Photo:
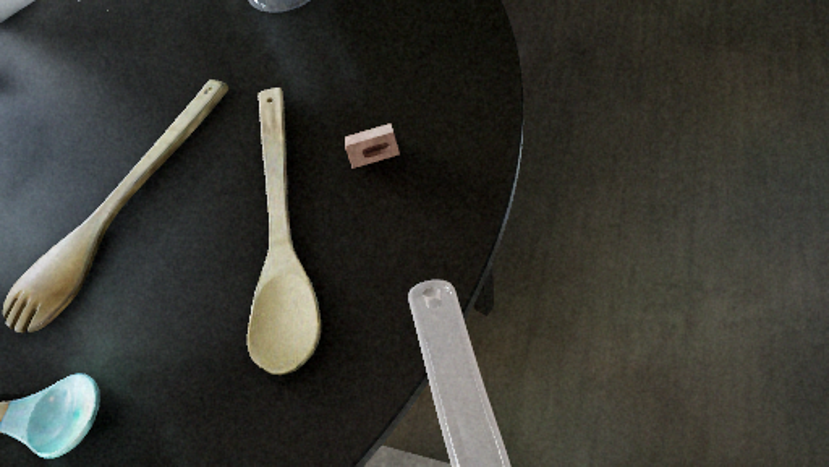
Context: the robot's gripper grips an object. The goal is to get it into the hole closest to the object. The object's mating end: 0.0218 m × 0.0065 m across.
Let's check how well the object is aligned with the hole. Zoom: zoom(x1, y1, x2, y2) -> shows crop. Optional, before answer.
zoom(240, 70, 630, 460)
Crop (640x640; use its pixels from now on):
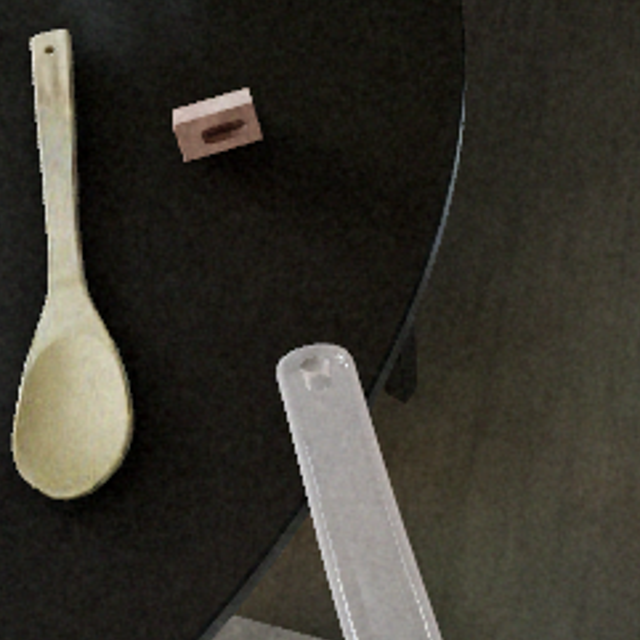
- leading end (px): (310, 351)
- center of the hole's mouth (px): (224, 132)
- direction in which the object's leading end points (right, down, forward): [-0.12, -0.43, 0.90]
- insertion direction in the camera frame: [-0.11, -0.41, 0.91]
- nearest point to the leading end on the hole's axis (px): (266, 364)
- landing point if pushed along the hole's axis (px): (248, 125)

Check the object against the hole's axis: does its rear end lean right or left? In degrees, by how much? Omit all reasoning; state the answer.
right, 1°

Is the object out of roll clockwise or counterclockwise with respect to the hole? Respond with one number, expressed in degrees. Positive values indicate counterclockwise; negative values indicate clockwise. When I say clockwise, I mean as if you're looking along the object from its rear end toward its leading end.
-5

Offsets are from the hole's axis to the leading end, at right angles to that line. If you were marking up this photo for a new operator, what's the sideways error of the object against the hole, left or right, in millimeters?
Right, 13.3 mm

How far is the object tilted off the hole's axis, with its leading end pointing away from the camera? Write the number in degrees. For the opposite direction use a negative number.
-1
